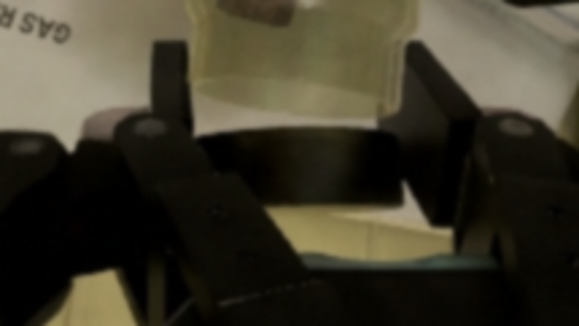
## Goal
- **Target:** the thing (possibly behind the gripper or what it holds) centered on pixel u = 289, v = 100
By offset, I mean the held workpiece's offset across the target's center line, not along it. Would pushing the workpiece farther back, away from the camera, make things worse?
Yes
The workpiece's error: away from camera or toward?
Away from the camera.
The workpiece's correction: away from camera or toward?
Toward the camera.
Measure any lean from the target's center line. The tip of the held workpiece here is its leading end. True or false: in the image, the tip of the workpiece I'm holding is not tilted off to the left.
False
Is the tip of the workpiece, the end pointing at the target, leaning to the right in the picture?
No
